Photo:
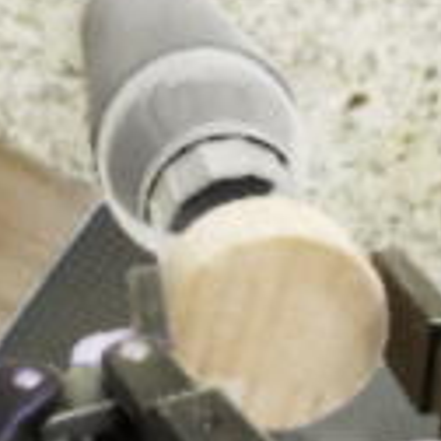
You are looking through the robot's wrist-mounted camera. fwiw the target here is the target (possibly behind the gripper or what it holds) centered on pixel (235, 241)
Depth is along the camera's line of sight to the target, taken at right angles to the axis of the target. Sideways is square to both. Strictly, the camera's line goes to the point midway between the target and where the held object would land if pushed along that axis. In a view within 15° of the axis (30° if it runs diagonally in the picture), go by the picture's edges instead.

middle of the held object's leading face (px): (256, 294)
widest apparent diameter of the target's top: 160 px
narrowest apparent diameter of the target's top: 134 px
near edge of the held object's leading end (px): (219, 205)
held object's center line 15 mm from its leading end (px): (269, 322)
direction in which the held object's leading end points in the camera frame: [-0.03, -0.43, 0.90]
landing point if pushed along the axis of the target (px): (235, 243)
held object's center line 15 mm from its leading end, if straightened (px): (272, 330)

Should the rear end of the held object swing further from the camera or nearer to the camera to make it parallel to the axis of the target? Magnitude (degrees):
9° further

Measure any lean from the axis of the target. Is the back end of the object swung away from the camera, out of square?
No
